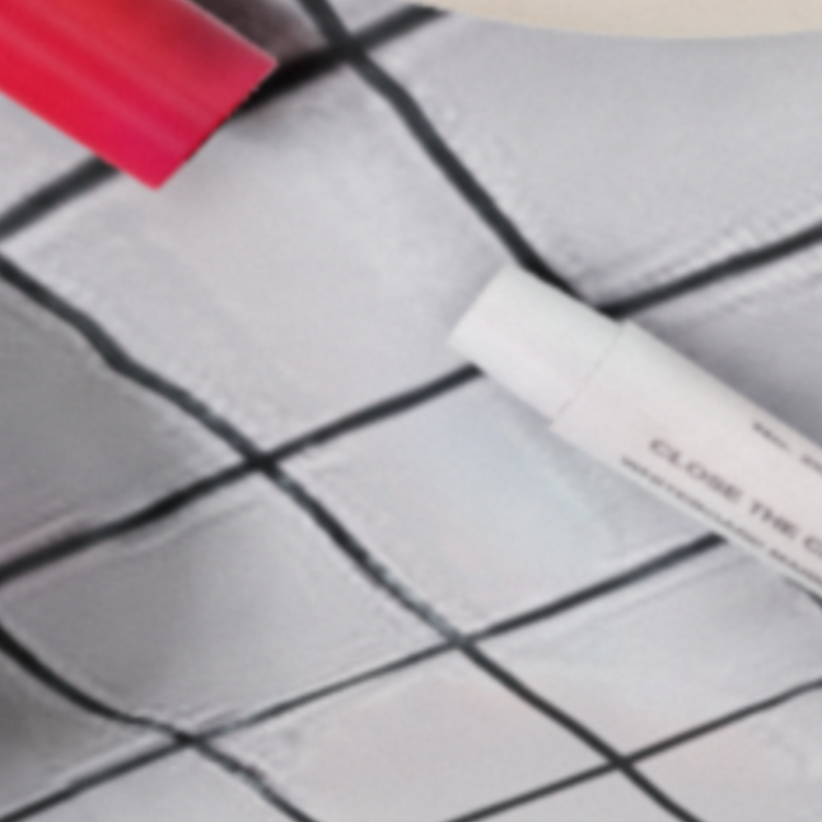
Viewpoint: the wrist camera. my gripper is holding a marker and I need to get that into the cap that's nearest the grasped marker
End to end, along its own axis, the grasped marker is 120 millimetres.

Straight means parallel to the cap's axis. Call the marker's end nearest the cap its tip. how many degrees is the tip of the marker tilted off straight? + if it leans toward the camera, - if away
-13.5°
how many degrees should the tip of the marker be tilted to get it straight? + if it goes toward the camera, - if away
+13.5°
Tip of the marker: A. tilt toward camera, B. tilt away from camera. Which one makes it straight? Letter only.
A
